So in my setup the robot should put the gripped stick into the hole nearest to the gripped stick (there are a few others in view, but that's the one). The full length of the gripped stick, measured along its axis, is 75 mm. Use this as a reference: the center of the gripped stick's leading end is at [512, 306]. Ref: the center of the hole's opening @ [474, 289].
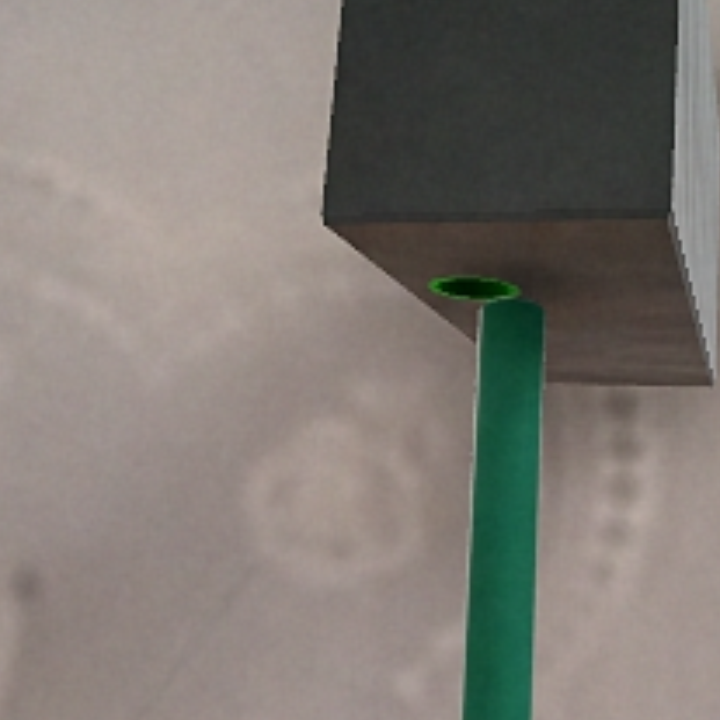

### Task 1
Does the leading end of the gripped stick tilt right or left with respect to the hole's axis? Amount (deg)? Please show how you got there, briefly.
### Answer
Leading end at [512, 306]
20 mm back along its center line: [502, 571]
If it were straight, that would be at [496, 570]
The difference has a component of 5.4 px right
At about 13.7 px/mm, that's 5.4 / 13.7 = 0.4 mm
Its rear end leans asin(0.4 / 20) = 1° that way, so its leading end points left
=> Left, 1°

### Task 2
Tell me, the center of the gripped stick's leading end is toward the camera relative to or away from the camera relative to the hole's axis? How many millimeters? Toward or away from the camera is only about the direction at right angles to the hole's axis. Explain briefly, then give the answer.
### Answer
Leading end at [512, 306], hole at [474, 289]
Gap along the axis ≈ 1.9 mm
Pushed straight in, it lands at [514, 282]
Its miss has a component of 9.2 px toward the camera
Scale that way ≈ 3.13 px/mm
Offset = 9.2 / 3.13 = 2.9 mm
=> Toward, 2.9 mm

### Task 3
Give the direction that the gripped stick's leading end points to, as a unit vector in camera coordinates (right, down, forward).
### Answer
[0.04, -0.97, 0.23]

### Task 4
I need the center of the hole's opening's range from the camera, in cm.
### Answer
8.4 cm

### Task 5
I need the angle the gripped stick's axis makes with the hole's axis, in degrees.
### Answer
3°
